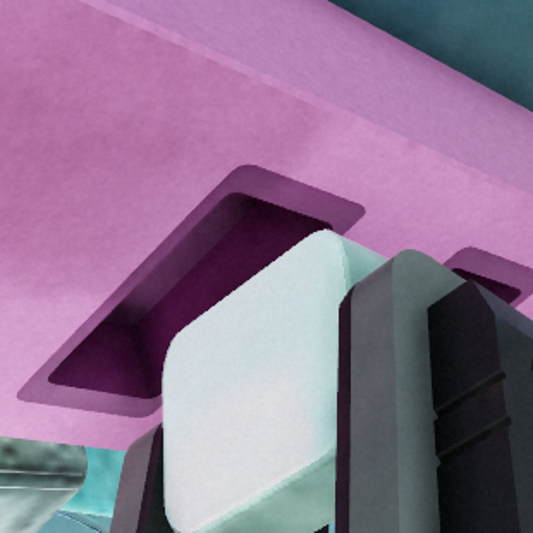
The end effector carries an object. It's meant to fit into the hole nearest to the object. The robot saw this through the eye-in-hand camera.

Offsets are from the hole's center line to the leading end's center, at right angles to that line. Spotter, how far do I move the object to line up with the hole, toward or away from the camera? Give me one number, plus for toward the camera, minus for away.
-6.3 mm
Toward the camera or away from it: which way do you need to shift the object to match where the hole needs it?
Away
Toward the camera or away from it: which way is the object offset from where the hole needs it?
Toward
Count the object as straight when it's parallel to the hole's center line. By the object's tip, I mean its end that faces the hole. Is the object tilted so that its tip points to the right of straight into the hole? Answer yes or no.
yes
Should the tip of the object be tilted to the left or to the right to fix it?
The tip should be tilted to the left.
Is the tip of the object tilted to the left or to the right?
The tip is tilted to the right.
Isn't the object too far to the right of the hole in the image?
Yes
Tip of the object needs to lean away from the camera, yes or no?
No
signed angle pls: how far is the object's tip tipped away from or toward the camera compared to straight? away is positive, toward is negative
+2°
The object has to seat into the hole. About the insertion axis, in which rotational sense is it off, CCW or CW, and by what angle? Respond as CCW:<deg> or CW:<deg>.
CCW:2
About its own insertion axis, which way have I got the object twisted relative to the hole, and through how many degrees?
Counterclockwise, through 2 degrees.
